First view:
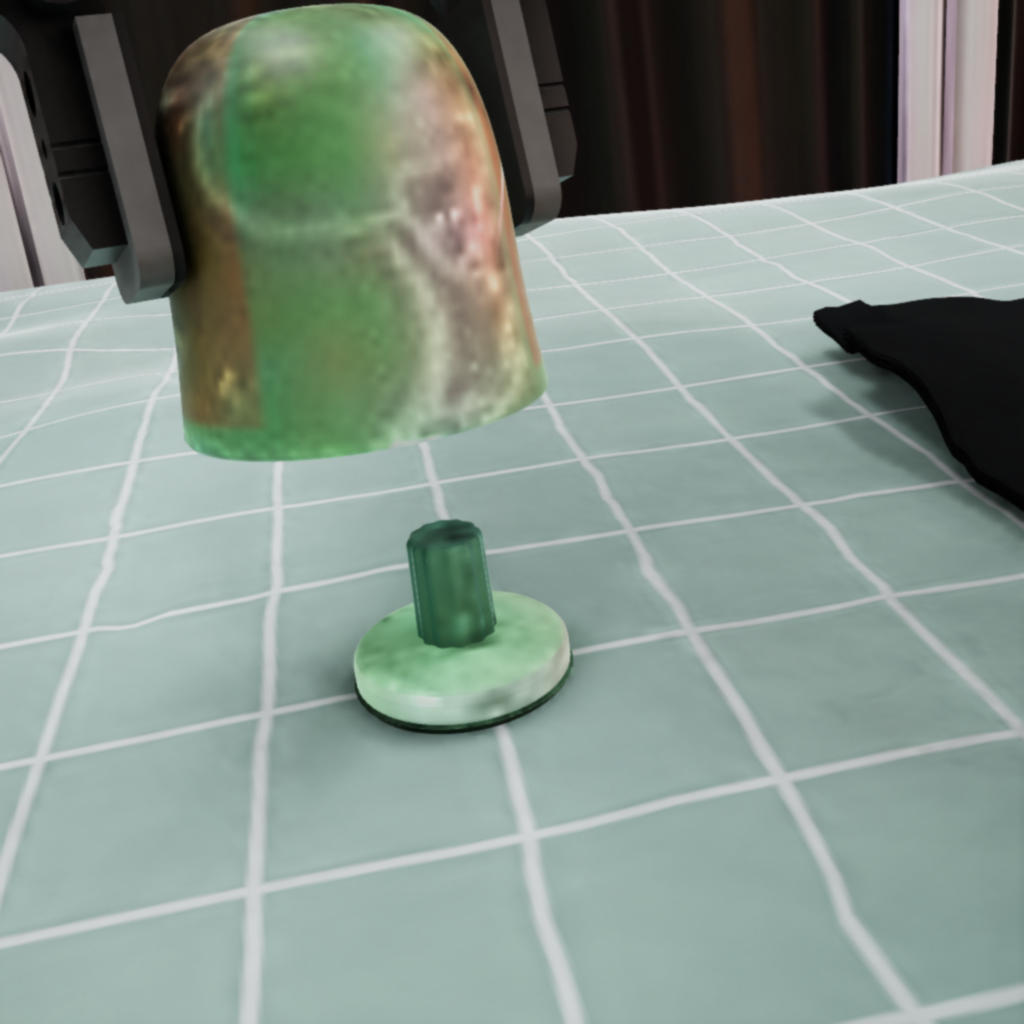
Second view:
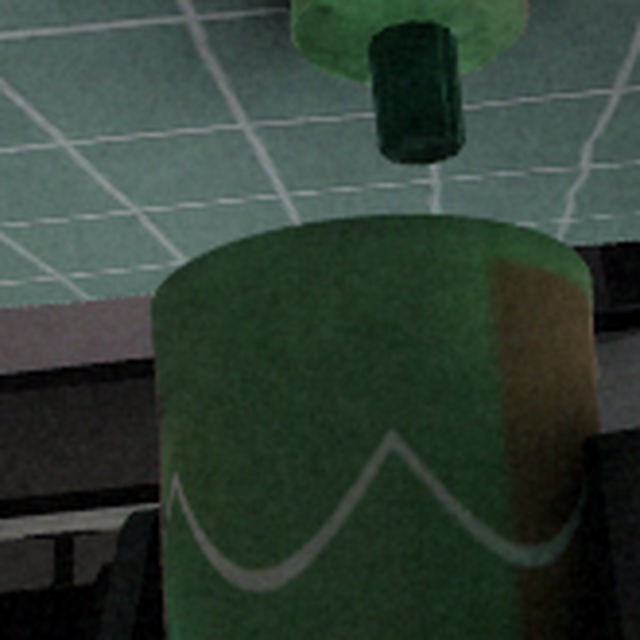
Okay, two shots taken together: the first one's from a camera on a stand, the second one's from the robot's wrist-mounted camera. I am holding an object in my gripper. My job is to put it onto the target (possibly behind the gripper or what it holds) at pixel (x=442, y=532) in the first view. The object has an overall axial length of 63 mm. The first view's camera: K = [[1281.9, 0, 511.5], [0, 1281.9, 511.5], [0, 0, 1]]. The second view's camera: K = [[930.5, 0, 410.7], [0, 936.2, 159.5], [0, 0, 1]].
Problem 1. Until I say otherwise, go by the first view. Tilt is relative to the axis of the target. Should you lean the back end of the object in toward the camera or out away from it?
toward
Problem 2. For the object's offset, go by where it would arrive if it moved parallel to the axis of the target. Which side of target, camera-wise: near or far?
Far.
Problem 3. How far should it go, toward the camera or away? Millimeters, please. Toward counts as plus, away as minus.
+3 mm
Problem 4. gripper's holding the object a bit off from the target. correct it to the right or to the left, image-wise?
to the right
